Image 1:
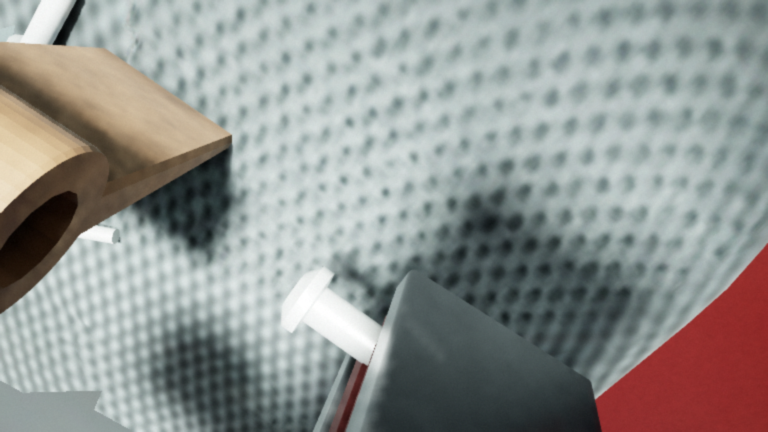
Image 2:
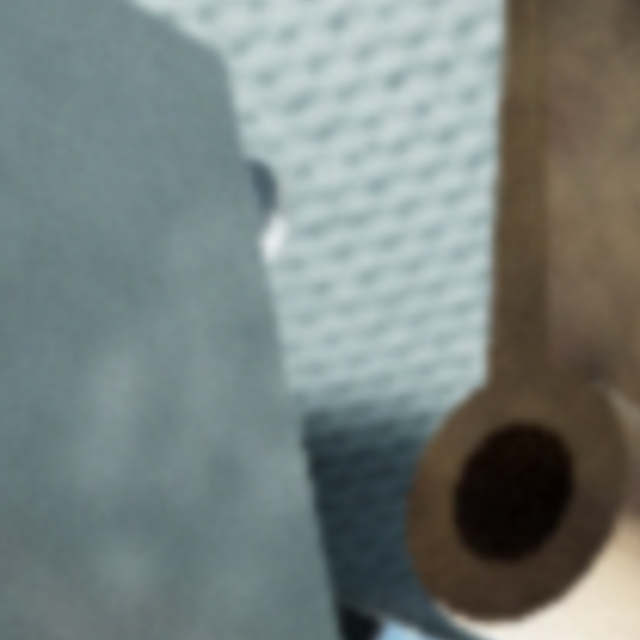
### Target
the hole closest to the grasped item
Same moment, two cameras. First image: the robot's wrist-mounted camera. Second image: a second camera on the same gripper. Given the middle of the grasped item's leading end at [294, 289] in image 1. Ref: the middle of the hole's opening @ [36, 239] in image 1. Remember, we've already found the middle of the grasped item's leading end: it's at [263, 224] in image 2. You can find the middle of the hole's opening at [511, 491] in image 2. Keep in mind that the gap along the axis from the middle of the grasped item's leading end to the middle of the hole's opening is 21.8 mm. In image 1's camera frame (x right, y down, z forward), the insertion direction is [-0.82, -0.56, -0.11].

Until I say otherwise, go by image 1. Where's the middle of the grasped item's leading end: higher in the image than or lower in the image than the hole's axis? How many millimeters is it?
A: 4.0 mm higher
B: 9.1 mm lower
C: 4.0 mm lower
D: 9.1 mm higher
D
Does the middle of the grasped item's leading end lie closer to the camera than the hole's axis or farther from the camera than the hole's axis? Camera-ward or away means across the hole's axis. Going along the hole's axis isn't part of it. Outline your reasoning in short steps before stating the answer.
Image 1: leading end at [294, 289], hole at [36, 239]
Image 2: leading end at [263, 224], hole at [511, 491]
Let g be the gap along the axis, d the offset away from image 1's camera, and s the offset downward in image 1
s ≈ -9.1 mm
In image 1 it looks 22.9 mm out along the axis: 0.95 g + 0.31 d + 0.03 s = 22.9
In image 2 it looks -6.9 mm across the axis (down is positive): -0.99 d - 0.1 s = -6.9
Solving: g = 21.8 mm, d = 7.9 mm
Answer: Farther
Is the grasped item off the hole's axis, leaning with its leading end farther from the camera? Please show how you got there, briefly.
If it were straight, the grasped item would be seen about 93° from end-on
It's seen about 86° from end-on
Its tail end leans 93 - 86 = 7° closer to the camera, so its leading end points farther from the camera
Answer: Yes
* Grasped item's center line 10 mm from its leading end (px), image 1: [368, 342]
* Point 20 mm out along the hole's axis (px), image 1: [229, 360]
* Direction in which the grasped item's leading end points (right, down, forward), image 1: [-0.82, -0.58, 0.02]
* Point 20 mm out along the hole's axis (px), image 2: [310, 369]
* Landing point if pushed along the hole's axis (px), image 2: [470, 356]
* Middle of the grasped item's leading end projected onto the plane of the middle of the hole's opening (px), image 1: [121, 176]
